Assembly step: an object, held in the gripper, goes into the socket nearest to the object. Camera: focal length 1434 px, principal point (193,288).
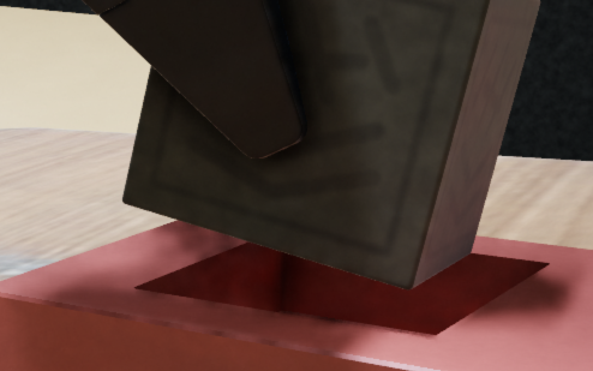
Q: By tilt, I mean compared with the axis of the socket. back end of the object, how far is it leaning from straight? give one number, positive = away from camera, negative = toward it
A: +3°

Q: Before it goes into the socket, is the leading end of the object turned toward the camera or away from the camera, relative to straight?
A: toward

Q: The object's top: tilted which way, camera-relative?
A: Away from the camera.

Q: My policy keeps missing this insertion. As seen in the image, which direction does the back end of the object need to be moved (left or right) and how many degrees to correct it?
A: Left, 13 degrees

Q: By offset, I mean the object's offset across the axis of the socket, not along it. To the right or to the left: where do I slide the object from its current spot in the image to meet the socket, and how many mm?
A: To the right, 8 mm

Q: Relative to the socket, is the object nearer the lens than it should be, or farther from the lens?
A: Farther

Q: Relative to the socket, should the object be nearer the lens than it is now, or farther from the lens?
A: Nearer
